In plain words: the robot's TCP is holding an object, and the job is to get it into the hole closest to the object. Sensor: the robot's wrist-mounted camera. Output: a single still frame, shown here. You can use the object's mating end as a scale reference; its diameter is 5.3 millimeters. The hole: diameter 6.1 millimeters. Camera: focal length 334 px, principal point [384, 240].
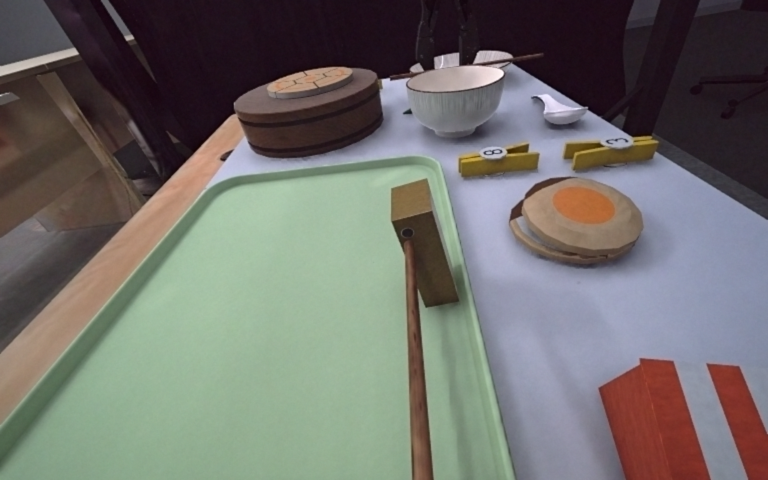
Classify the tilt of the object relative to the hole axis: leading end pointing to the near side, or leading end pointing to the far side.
Far side
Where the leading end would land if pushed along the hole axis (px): [409, 241]
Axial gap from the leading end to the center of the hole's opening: 0.15 cm
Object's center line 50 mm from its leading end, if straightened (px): [413, 318]
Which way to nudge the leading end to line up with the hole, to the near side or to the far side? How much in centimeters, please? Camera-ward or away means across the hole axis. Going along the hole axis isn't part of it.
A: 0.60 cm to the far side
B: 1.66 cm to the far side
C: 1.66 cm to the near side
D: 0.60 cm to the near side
D
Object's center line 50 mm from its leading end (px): [413, 313]
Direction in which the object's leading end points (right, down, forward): [0.03, -0.57, 0.82]
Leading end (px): [409, 243]
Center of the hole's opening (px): [407, 233]
